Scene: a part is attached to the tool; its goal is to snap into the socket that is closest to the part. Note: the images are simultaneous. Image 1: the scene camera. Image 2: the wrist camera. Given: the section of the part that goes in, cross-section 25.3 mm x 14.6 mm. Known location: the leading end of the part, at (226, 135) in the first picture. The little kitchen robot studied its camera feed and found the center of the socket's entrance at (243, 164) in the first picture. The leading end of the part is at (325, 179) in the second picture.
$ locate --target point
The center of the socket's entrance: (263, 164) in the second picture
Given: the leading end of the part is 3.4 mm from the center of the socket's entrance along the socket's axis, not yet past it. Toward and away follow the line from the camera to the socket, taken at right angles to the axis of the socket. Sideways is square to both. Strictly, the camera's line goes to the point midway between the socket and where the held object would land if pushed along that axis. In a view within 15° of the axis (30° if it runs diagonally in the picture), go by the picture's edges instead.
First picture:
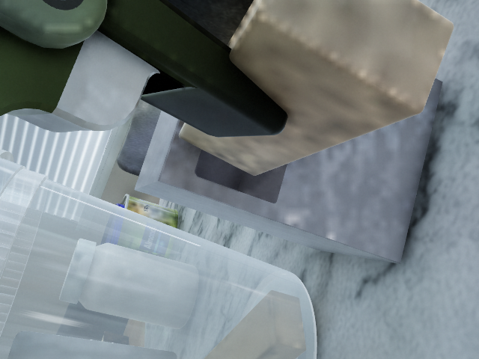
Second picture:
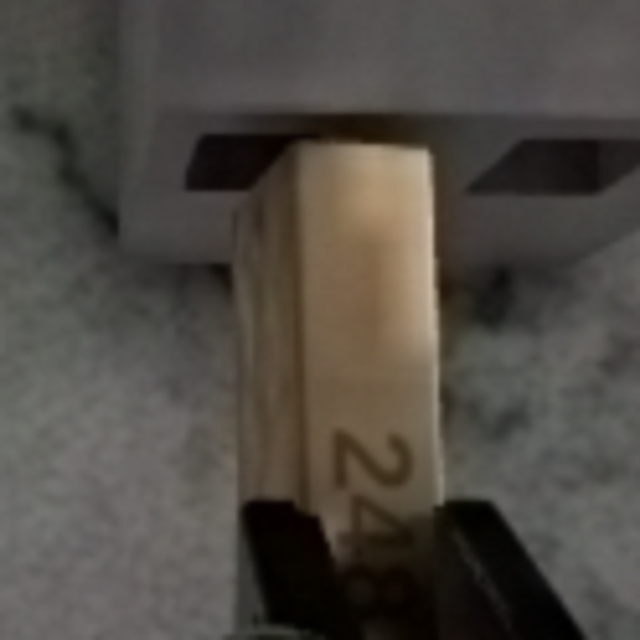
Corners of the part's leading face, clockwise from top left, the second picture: (292, 137), (433, 145), (353, 215), (229, 209)
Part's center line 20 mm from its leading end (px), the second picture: (328, 369)
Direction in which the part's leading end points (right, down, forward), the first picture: [-0.26, 0.09, 0.96]
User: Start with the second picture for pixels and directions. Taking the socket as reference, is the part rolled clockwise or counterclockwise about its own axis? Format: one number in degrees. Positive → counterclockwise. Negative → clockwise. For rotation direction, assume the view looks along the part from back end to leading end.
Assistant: -8
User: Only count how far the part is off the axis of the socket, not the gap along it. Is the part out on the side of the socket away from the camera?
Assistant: No
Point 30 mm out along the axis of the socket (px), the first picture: (287, 151)
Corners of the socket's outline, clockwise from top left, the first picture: (210, 122), (290, 154), (275, 204), (192, 175)
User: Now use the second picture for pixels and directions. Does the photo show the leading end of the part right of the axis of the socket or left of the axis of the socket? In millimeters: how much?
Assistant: 7 mm right
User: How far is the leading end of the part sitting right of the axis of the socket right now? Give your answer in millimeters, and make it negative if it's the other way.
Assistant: 7
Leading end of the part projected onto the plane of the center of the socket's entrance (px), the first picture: (223, 137)
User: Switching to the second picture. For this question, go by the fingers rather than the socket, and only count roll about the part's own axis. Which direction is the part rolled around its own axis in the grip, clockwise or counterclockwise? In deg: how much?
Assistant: 7 degrees clockwise
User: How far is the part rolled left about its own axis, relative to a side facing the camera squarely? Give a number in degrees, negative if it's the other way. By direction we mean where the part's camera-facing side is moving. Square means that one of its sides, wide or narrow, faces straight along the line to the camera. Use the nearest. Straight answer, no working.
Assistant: -17
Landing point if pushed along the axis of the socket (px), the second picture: (325, 147)
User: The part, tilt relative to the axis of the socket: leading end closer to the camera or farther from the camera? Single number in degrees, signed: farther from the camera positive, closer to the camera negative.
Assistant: 5
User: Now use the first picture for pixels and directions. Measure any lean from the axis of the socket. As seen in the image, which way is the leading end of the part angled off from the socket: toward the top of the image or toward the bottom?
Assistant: bottom
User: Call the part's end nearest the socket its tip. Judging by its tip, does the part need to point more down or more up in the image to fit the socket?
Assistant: up
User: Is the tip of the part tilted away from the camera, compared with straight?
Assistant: Yes
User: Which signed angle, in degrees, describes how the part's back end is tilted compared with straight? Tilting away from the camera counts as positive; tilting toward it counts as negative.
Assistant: -4°
